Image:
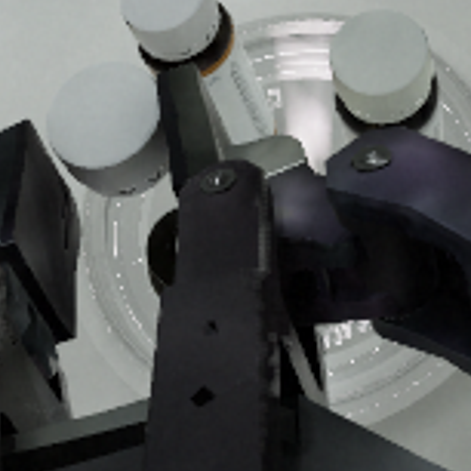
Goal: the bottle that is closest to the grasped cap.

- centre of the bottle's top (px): [187, 245]
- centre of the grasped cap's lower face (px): [126, 147]
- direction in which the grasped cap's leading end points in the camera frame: [0.29, 0.51, 0.81]
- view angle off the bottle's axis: 26 deg
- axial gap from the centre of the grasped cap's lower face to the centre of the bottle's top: 28.8 mm
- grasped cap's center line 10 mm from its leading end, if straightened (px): [106, 122]
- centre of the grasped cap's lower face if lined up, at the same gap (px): [142, 191]
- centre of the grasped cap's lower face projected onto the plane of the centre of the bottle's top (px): [171, 205]
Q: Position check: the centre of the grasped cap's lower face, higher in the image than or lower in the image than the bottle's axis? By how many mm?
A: higher, 9.4 mm
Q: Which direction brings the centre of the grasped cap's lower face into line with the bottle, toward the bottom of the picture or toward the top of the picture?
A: down
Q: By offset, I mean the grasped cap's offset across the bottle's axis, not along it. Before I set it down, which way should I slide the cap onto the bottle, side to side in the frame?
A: Right
